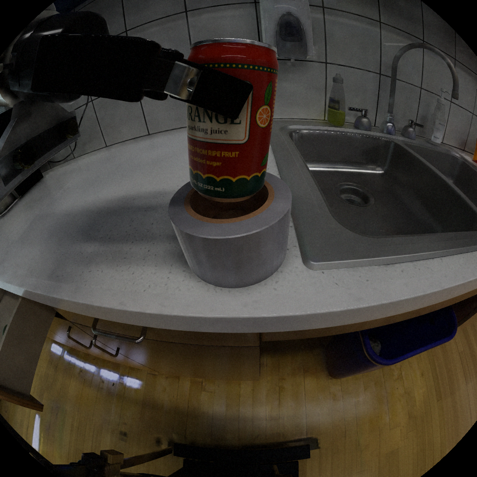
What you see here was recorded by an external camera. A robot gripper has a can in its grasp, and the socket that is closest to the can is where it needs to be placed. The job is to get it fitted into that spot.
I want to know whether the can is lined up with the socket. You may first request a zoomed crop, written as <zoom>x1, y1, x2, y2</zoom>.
<zoom>100, 0, 350, 250</zoom>
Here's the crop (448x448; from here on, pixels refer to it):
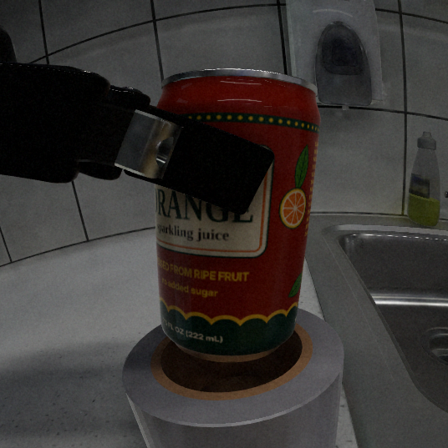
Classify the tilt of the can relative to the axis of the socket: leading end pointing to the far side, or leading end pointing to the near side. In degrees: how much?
1 degree to the near side
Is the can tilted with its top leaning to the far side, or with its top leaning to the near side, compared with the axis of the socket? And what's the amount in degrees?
1 degree to the far side
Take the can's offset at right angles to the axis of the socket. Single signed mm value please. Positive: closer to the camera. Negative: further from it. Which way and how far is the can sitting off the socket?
-2.9
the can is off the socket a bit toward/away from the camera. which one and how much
away, 2.9 mm
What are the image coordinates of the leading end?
(227, 334)
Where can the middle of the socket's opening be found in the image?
(230, 347)
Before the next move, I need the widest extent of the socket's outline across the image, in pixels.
143
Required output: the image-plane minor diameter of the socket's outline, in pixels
75
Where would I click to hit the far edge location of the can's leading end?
(224, 311)
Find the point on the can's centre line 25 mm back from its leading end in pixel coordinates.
(229, 281)
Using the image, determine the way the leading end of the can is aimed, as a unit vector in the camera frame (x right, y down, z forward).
[-0.05, 0.74, 0.68]
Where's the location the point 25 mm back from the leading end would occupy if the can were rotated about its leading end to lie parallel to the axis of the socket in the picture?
(220, 282)
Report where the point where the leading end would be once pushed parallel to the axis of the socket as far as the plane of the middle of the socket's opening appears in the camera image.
(229, 344)
